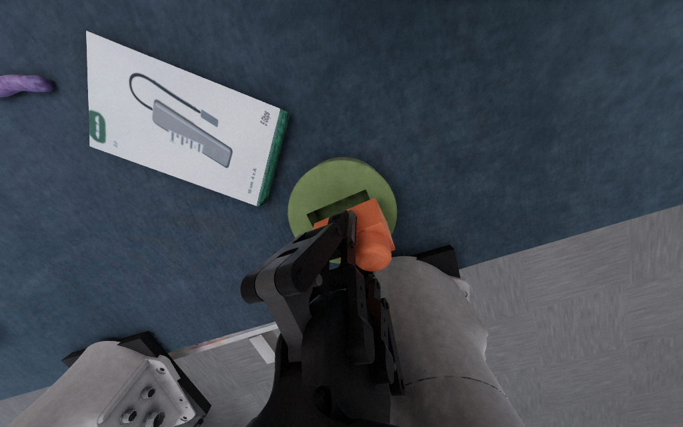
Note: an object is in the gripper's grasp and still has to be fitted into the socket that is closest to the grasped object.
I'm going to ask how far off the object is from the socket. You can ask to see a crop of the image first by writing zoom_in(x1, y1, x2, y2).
zoom_in(270, 150, 430, 310)
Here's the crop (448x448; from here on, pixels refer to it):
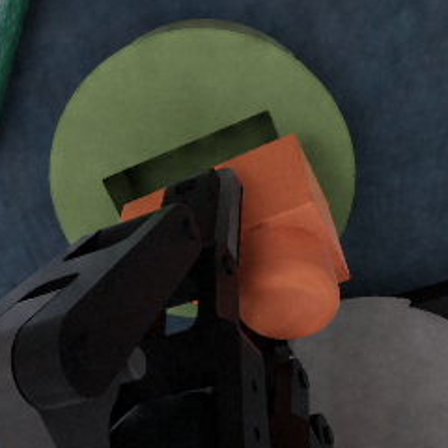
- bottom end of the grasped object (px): [224, 203]

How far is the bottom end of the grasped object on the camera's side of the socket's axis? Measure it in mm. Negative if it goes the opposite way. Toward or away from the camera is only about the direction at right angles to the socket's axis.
-1
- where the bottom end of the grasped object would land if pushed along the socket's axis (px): [224, 189]
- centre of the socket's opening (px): [201, 186]

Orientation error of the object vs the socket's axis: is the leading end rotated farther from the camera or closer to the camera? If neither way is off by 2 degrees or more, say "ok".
closer

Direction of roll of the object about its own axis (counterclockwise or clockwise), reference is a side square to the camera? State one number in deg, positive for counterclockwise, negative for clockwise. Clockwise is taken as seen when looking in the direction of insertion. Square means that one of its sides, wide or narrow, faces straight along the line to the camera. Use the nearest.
24

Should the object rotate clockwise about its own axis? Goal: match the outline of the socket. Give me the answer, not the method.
yes
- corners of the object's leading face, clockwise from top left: [121, 205], [293, 131], [328, 202], [165, 265]
